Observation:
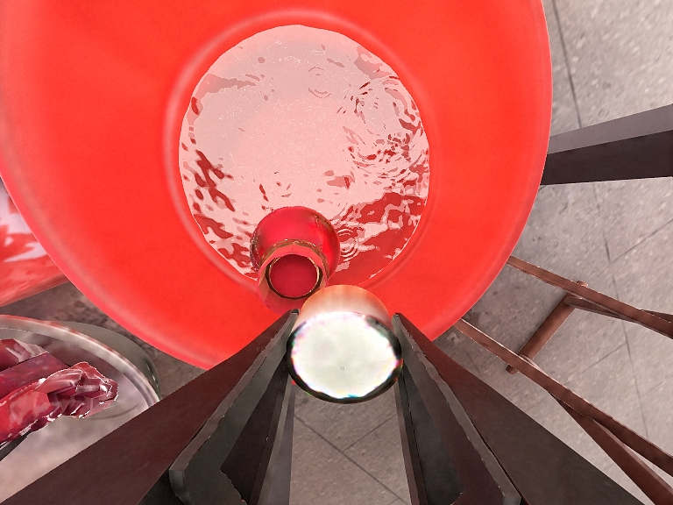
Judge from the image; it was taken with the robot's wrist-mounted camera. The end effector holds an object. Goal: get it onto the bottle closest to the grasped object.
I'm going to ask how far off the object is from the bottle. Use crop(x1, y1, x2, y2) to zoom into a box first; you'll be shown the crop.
crop(170, 150, 440, 420)
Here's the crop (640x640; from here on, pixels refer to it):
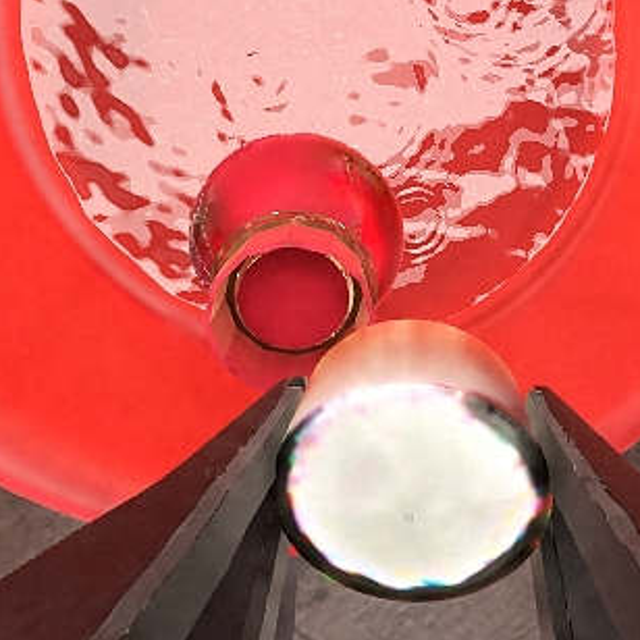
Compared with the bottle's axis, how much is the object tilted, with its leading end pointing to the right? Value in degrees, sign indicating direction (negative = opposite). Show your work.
Leading end at (411, 415)
20 mm back along its center line: (409, 492)
If it were straight, that would be at (434, 487)
The difference has a component of 24.7 px to the left
At about 5.88 px/mm, that's 24.7 / 5.88 = 4.2 mm
Its rear end leans asin(4.2 / 20) = 12° that way, so its leading end points to the right
So: 12
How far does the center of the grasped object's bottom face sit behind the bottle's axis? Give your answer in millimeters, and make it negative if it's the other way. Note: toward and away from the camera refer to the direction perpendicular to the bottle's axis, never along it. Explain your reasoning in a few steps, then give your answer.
Leading end at (411, 415), bottle at (291, 321)
Gap along the axis ≈ 21.4 mm
Pushed straight on, it lands at (396, 363)
Its miss has a component of 55.8 px away from the viewer
Scale that way ≈ 3.68 px/mm
Offset = 55.8 / 3.68 = 15.2 mm
So: 15.2
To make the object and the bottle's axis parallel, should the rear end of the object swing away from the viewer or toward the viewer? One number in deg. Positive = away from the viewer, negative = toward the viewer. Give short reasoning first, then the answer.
If it were straight, the object would be seen about 37° from end-on
It's seen about 38° from end-on
Its rear end leans 38 - 37 = 1° away from the viewer, so its leading end points toward the viewer
So: -1
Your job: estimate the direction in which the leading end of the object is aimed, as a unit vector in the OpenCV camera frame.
[0.06, -0.30, 0.95]
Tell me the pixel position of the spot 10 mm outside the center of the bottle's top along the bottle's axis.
(288, 340)
